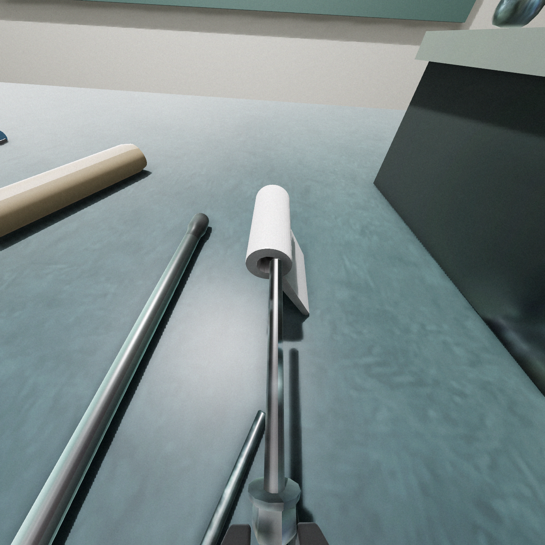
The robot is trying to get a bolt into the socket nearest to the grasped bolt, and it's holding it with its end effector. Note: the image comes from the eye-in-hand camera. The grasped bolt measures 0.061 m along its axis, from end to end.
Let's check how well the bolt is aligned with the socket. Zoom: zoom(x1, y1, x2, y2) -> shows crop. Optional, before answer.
zoom(190, 190, 380, 380)
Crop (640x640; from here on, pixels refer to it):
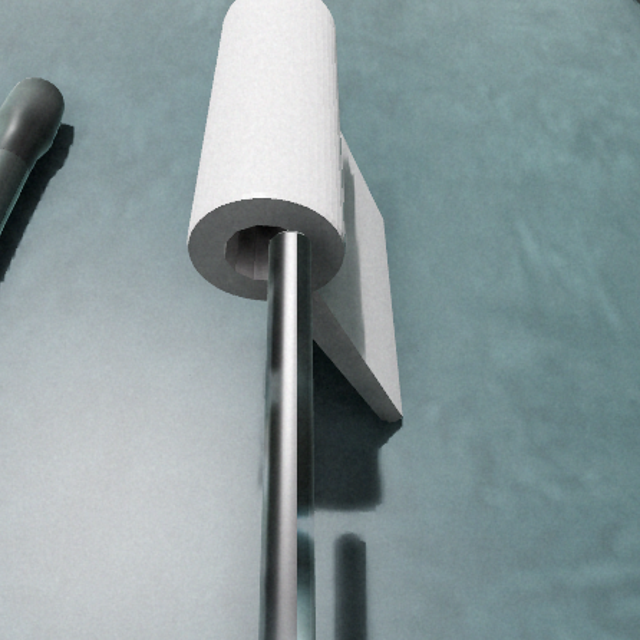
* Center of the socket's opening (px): [266, 254]
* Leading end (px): [290, 239]
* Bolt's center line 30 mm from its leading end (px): [287, 561]
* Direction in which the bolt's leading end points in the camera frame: [0.02, -0.87, 0.48]
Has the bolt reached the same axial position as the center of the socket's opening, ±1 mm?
No
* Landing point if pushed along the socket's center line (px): [290, 210]
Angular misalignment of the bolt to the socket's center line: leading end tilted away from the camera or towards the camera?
Towards
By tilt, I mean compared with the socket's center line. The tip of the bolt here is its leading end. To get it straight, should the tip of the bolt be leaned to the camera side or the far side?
Lean it 10° to the far side.
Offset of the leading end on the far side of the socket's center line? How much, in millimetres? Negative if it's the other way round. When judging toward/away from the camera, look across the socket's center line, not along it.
-7.2
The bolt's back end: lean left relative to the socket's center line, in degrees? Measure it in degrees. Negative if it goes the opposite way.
-1
